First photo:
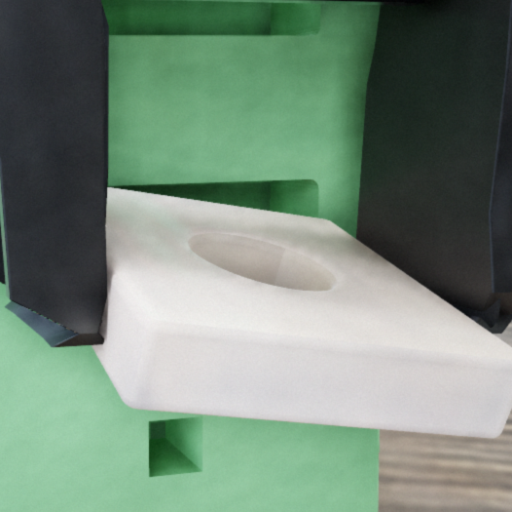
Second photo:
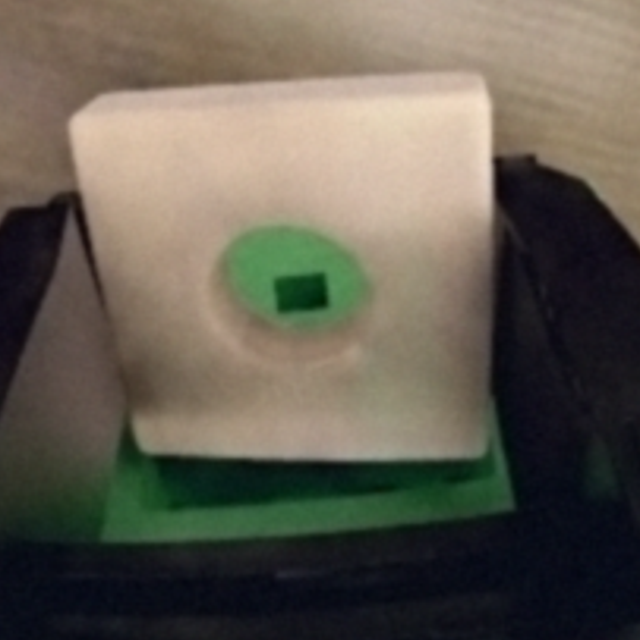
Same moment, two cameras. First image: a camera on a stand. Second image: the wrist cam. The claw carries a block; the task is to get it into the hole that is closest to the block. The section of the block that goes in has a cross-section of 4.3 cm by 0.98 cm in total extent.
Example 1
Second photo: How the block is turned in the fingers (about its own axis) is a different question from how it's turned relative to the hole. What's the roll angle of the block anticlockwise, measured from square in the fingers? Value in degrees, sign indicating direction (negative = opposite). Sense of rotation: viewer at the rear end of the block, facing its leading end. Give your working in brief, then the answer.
Across its leading end, its midline runs from [147, 433] to [487, 436]
Square in the fingers, that would run from [141, 450] to [483, 419]
So it's rolled about 10° clockwise
Answer: -10
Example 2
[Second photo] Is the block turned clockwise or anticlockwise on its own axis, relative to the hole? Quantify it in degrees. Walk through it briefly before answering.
Across its leading end, its midline runs from [147, 433] to [487, 436]
Matched to the hole, that would run from [141, 451] to [483, 417]
So it's rolled about 10° clockwise
Answer: clockwise, 10 degrees
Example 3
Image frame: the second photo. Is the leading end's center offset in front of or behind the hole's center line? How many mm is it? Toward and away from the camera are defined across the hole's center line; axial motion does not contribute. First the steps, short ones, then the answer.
The second photo: leading end at [311, 439], hole at [314, 461]
The first photo: leading end at [185, 230], hole at [174, 225]
Let g be the gap along the axis, d the offset away from the second photo's camera, and s the offset to the right in the second photo
s ≈ 0.0 mm
In the second photo it looks 2.9 mm out along the axis: 0.59 g + 0.81 d = 2.9
In the first photo it looks 0.3 mm across the axis (down is positive): 0.95 d + 0.33 s = 0.3
Solving: g = 4.5 mm, d = 0.3 mm
Answer: behind, 0.3 mm
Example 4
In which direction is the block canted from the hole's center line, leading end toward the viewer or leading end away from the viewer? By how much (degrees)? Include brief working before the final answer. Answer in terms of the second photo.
If it were straight, the block would be seen about 38° from end-on
It's seen about 52° from end-on
Its rear end leans 52 - 38 = 14° away from the viewer, so its leading end points toward the viewer
Answer: toward, 14 degrees
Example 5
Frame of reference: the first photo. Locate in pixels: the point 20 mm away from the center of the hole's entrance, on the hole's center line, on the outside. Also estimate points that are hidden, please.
[230, 240]
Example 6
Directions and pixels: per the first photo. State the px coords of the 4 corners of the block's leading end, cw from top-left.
[45, 175], [330, 217], [310, 280], [30, 244]
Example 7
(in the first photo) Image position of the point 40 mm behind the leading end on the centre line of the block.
[323, 365]
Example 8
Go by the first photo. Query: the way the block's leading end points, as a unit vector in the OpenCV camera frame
[-0.23, -0.34, 0.91]
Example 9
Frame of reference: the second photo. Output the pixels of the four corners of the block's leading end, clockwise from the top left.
[158, 411], [485, 412], [488, 462], [136, 456]
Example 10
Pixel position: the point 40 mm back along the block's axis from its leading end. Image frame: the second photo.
[275, 130]
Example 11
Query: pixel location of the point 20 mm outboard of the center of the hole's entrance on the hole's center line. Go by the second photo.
[301, 357]
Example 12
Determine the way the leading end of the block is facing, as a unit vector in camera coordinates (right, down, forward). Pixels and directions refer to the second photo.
[0.12, 0.94, 0.31]
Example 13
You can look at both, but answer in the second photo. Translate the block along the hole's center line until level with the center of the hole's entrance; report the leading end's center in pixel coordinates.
[314, 459]
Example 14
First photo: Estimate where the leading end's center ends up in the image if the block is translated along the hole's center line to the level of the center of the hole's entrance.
[174, 227]
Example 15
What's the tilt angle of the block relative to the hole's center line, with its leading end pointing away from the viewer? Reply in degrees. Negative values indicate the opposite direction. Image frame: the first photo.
-4
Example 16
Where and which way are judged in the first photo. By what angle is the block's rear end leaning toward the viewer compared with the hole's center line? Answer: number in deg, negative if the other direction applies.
-4
